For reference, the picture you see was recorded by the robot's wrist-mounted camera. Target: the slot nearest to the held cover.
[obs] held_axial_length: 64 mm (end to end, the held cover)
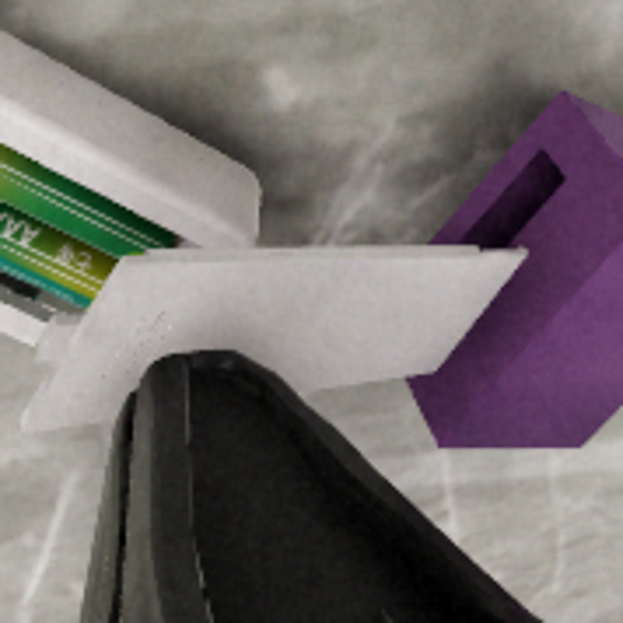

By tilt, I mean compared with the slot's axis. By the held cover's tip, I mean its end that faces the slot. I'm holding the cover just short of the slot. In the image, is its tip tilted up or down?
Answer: Up

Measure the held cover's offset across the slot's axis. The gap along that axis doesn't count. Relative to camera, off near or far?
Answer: Near

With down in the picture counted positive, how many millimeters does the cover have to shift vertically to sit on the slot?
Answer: -11.2 mm

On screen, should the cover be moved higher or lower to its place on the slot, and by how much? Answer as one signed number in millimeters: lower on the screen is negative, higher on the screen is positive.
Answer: +11.2 mm

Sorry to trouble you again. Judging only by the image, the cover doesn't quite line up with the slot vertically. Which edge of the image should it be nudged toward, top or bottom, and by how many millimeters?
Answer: Top, 11.2 mm
